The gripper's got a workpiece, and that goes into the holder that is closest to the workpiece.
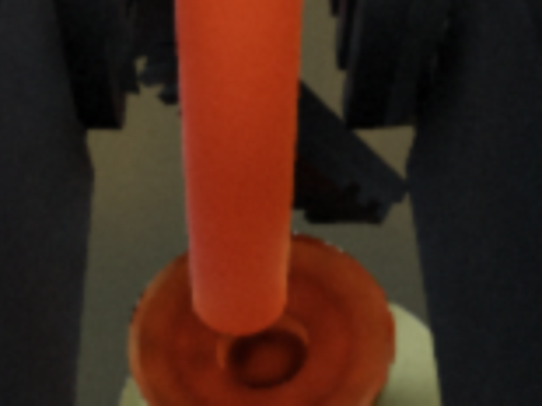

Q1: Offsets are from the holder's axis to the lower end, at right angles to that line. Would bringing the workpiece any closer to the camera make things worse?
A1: No
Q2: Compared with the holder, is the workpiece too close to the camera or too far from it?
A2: Too far
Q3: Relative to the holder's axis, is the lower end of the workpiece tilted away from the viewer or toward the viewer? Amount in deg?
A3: toward, 9 degrees
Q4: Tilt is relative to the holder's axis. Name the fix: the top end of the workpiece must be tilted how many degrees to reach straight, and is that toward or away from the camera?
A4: 9 degrees toward the camera
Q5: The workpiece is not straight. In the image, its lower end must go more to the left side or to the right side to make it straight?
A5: right
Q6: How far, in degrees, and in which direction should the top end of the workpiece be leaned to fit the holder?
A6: 9° to the left
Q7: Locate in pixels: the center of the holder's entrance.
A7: [259, 339]
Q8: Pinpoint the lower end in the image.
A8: [239, 301]
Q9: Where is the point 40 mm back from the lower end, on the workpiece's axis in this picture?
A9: [239, 110]
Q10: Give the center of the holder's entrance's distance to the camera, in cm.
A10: 13.1 cm
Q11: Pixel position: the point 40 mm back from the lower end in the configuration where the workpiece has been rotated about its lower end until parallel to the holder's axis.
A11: [194, 175]
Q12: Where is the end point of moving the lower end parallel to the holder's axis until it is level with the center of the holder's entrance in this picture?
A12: [244, 315]
